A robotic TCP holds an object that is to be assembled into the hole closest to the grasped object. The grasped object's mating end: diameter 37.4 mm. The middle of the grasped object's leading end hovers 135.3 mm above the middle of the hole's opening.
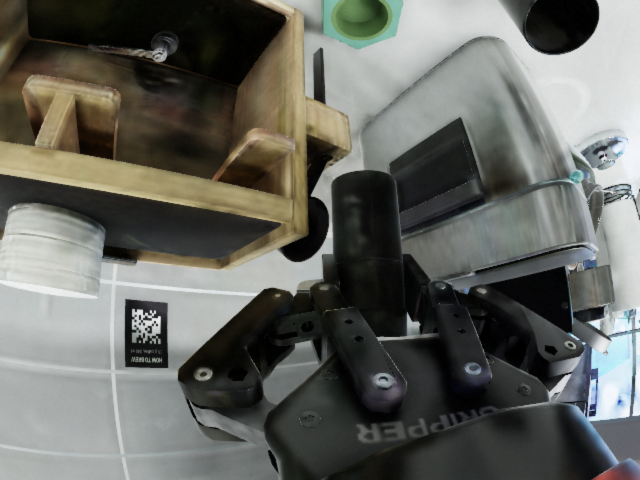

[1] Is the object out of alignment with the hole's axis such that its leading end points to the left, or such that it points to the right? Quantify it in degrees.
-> Right, 2°
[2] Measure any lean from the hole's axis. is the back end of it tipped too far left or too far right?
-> left
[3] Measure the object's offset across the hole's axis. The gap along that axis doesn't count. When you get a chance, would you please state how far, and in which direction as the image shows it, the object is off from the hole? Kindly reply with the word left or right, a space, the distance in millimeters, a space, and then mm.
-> left 18.0 mm
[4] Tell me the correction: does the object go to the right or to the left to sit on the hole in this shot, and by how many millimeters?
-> To the right, 18.0 millimeters
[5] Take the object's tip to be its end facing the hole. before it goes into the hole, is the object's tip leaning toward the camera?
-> yes
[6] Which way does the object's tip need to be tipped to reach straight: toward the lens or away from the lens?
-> Away from the lens, by 2°.
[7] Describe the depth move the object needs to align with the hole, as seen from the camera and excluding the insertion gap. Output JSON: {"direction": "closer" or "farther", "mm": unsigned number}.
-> {"direction": "closer", "mm": 20.4}
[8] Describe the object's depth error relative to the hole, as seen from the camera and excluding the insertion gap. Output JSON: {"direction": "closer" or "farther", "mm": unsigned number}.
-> {"direction": "farther", "mm": 20.4}
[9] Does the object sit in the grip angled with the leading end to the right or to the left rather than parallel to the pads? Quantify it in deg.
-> Left, 1°
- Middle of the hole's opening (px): [362, 17]
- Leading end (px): [363, 183]
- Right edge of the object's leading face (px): [395, 181]
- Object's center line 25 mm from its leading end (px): [366, 225]
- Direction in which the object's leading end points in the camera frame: [-0.02, -0.97, 0.23]
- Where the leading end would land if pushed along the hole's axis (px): [343, 40]
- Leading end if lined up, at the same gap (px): [393, 162]
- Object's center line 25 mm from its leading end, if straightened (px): [367, 225]
